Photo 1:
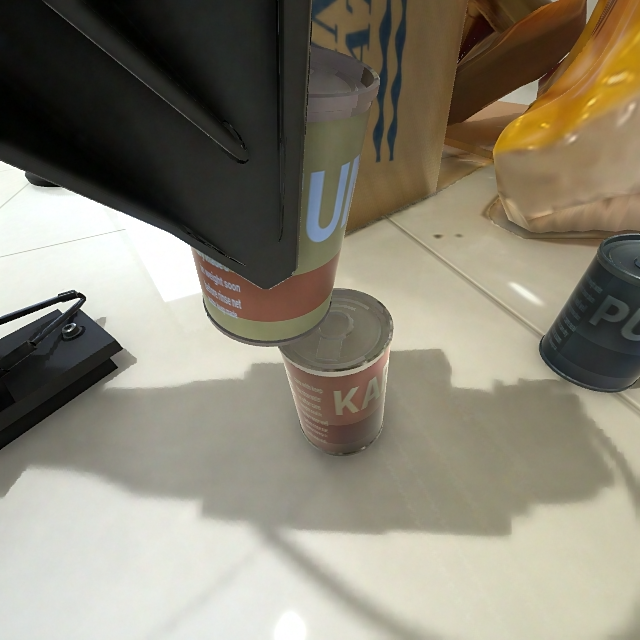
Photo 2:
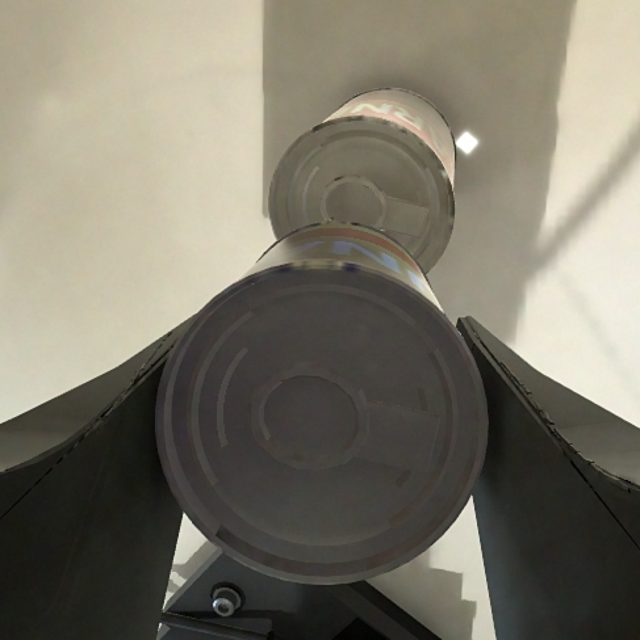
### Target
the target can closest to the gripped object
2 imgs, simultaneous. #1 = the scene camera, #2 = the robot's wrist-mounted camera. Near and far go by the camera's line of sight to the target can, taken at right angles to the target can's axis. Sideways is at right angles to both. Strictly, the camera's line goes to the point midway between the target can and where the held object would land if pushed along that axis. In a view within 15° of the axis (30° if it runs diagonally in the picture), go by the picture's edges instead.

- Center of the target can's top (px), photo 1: (333, 323)
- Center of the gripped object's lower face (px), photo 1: (269, 295)
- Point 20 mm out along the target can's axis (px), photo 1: (330, 288)
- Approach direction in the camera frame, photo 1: [0.09, 0.72, 0.68]
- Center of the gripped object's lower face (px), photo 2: (337, 317)
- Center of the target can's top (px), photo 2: (359, 210)
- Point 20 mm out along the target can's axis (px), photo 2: (349, 230)
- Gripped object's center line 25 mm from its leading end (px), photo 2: (334, 340)
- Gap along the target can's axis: 16.0 mm
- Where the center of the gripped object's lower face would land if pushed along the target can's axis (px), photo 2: (346, 295)
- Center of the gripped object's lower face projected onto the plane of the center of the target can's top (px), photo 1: (276, 322)

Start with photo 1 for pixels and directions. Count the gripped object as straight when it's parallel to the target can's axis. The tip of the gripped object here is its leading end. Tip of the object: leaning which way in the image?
Left

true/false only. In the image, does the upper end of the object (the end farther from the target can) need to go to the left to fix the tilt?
true

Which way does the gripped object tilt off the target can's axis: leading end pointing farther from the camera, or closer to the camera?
Farther

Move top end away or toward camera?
away

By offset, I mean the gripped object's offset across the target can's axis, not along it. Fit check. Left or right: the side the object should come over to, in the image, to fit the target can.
Right

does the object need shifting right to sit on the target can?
yes

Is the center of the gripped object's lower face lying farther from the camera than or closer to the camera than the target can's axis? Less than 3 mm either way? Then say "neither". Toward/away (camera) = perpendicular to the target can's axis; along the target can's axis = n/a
Farther

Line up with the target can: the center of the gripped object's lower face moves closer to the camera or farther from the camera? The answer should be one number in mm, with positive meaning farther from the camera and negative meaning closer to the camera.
-7.3
